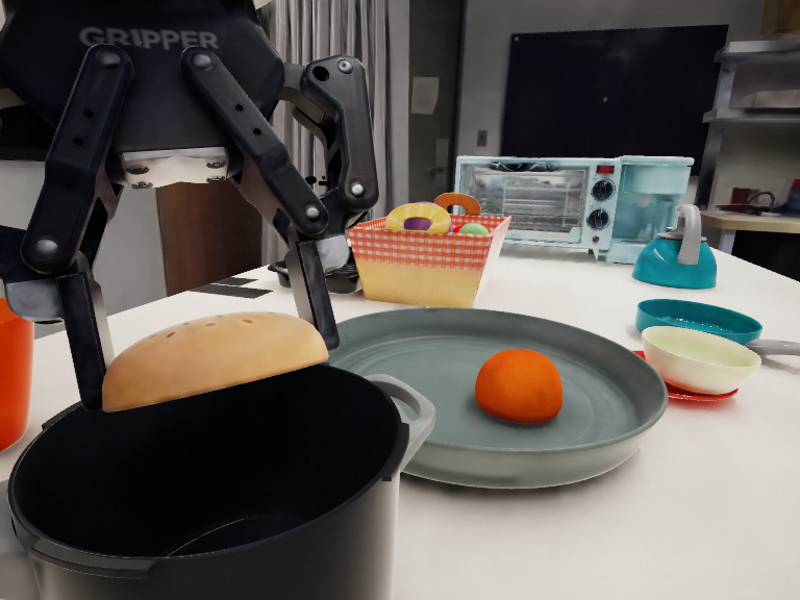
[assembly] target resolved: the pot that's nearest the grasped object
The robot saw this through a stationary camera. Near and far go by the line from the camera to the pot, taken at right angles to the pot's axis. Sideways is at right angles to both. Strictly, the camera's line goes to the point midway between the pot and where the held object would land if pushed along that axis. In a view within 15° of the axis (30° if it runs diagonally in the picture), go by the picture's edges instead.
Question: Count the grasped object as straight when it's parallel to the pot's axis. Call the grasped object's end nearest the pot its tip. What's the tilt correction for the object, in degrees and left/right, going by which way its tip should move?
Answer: 7° left
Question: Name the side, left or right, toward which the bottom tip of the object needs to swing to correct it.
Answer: left
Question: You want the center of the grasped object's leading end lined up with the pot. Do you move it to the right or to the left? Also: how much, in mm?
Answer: 0.3 mm right
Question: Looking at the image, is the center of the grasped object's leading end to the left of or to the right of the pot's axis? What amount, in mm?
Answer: 0.3 mm left
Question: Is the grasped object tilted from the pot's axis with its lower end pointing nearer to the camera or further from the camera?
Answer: Nearer
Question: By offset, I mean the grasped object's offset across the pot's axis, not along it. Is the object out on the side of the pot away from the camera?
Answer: No
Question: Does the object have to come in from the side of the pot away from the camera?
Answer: No
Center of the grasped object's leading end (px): [226, 384]
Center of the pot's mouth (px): [230, 425]
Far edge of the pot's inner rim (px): [225, 363]
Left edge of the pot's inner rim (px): [25, 456]
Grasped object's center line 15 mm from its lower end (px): [217, 338]
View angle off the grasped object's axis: 89°
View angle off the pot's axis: 61°
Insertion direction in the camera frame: [-0.03, 0.97, 0.26]
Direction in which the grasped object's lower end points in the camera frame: [0.22, 0.97, -0.07]
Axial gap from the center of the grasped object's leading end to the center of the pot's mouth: 15.1 mm
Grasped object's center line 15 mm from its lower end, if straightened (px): [223, 340]
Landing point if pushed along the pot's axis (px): [229, 427]
